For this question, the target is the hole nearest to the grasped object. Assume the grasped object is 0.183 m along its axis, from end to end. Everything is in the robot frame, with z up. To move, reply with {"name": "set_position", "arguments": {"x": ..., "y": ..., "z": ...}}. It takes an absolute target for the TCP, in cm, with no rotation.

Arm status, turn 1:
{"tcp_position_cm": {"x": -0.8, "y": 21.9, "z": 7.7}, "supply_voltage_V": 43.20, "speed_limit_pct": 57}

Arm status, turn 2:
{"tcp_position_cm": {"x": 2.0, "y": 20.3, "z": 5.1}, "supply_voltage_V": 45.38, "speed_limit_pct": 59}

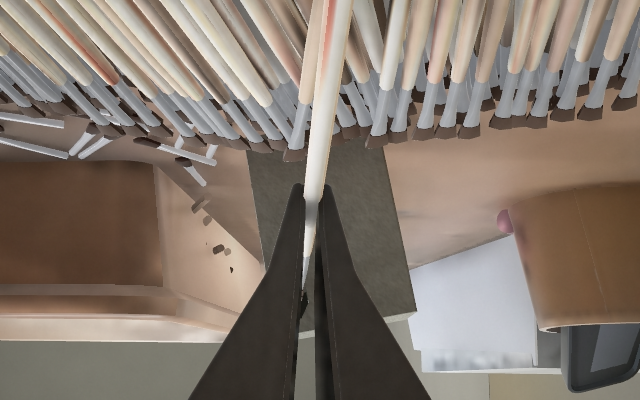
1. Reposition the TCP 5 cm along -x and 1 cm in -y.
{"name": "set_position", "arguments": {"x": -3.0, "y": 19.3, "z": 5.1}}
